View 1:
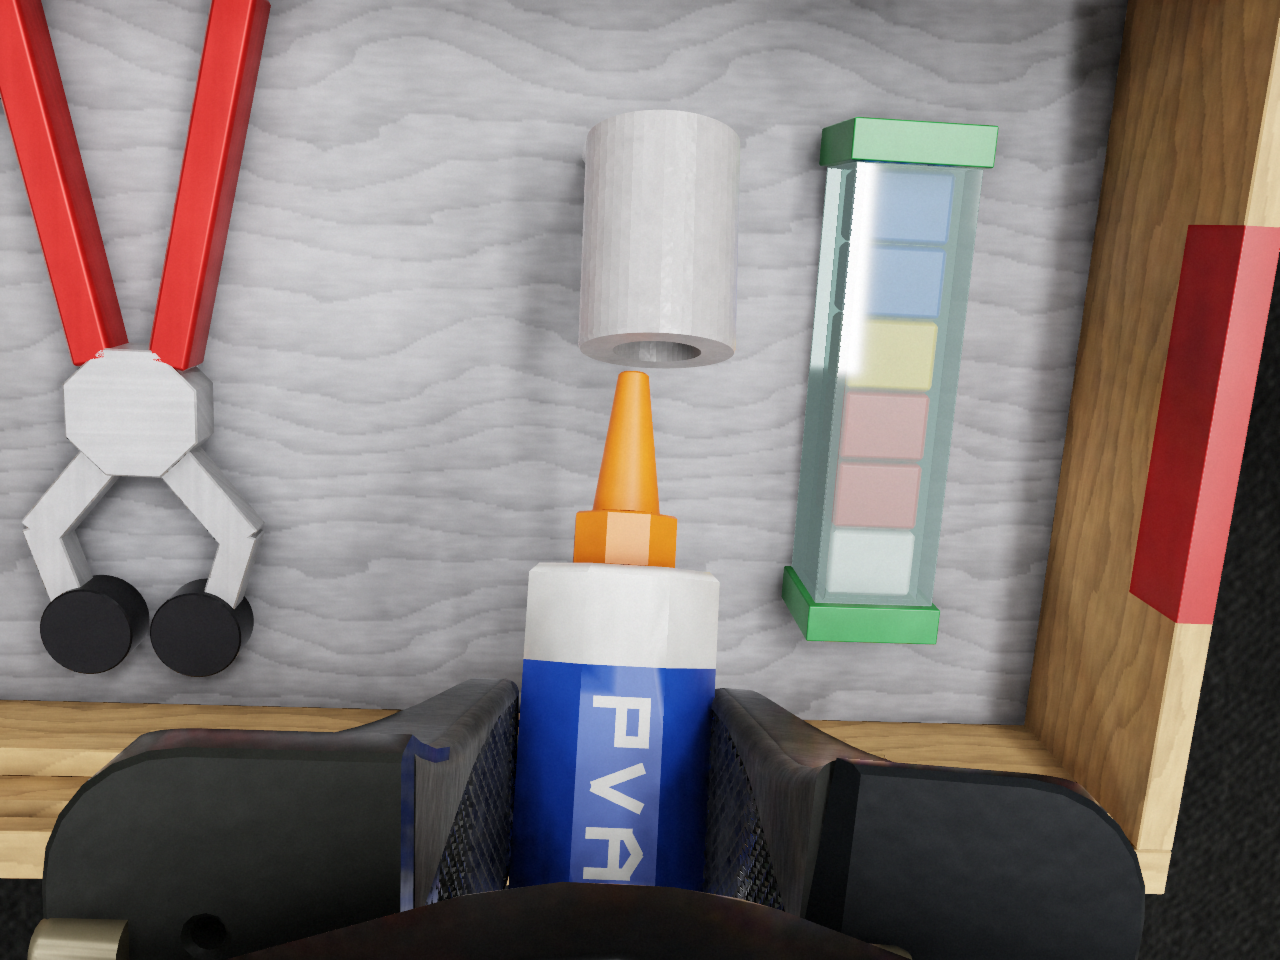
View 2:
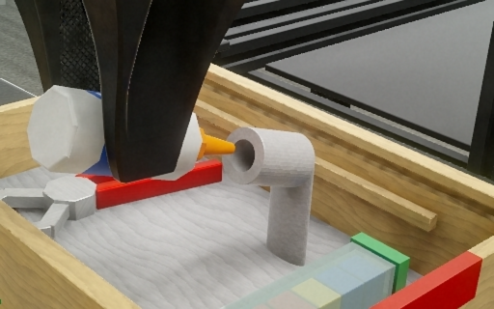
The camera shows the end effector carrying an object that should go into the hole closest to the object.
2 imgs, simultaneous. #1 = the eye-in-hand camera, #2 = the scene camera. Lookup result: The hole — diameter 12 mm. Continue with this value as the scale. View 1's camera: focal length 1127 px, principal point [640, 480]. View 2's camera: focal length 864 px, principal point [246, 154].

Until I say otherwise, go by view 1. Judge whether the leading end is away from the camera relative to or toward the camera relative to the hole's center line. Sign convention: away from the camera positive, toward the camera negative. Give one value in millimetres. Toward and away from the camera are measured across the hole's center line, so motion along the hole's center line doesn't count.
-2
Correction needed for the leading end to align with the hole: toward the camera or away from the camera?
Away
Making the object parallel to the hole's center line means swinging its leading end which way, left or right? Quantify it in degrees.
Left, 1.2 degrees
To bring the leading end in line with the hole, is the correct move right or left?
Right
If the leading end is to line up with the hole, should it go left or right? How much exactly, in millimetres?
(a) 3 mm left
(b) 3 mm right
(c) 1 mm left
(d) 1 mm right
b
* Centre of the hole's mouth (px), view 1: [656, 351]
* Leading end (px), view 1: [633, 373]
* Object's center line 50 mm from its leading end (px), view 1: [612, 757]
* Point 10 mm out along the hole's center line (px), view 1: [654, 424]
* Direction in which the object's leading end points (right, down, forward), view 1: [0.05, -0.99, 0.13]
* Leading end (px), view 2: [231, 148]
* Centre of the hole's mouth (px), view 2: [242, 155]
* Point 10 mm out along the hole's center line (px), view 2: [223, 154]
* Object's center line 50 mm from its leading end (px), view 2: [123, 136]
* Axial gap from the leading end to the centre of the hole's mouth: 3 mm
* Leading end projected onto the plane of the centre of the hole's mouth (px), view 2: [237, 149]
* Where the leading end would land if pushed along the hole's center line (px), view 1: [634, 348]
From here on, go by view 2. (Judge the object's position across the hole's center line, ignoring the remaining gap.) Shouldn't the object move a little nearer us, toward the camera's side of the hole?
Yes
